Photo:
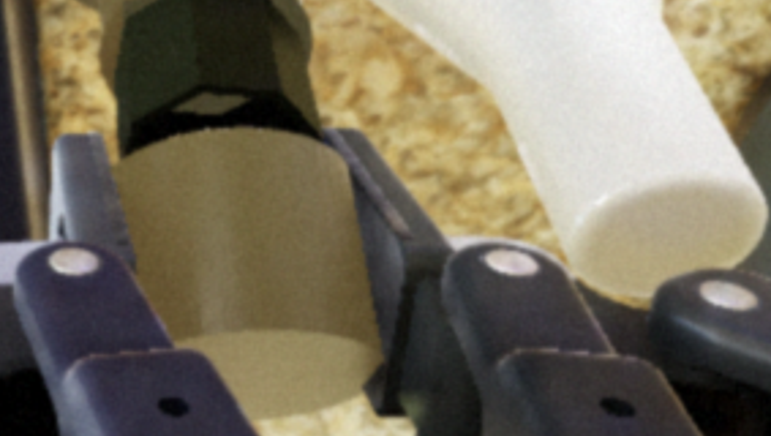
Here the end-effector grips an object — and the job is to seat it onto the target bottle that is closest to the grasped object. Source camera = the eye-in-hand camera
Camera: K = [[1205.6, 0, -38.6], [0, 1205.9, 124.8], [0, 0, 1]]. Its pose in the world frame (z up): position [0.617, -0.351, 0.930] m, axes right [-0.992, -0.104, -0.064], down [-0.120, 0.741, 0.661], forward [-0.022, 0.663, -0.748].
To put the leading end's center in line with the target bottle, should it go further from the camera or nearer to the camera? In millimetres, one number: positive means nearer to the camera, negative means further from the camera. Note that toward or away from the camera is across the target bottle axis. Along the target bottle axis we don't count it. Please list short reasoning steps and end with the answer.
Leading end at (219, 188), target bottle at (219, 160)
Gap along the axis ≈ 4.6 mm
Pushed straight on, it lands at (216, 164)
Its miss has a component of 3.5 px further from the camera
Scale that way ≈ 5.55 px/mm
Offset = 3.5 / 5.55 = 0.6 mm
Answer: +0.6

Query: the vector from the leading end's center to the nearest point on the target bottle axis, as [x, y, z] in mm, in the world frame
[-0.3, -0.8, 0.0]

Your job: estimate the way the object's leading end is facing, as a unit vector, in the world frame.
[0.09, -0.29, -0.95]

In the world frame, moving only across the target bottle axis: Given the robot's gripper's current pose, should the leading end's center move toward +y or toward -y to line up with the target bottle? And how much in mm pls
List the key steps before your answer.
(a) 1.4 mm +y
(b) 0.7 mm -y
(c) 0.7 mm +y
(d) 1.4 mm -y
Move to the right ≈ 0.5 mm, along [-0.94, -0.34, 0.00]
Move further from the camera ≈ -0.6 mm, along [-0.34, 0.94, 0.00]
y: 0.5 × -0.34 + -0.6 × 0.94 = -0.7 mm
Answer: b

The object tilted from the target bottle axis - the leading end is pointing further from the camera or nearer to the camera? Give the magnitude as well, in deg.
nearer, 18°

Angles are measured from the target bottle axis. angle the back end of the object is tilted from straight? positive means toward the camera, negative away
-18°

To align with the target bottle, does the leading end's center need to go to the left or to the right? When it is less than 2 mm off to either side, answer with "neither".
neither

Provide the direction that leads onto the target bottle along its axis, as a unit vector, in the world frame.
[0.00, 0.00, -1.00]

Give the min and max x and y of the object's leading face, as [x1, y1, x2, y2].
[95, 124, 348, 243]

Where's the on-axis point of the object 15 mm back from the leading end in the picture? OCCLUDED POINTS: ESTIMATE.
(233, 297)

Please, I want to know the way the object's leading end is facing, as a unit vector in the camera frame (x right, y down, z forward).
[0.00, -0.86, 0.52]

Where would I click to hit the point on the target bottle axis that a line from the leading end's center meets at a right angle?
(223, 185)

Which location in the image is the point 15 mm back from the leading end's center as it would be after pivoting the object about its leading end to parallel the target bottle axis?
(231, 277)
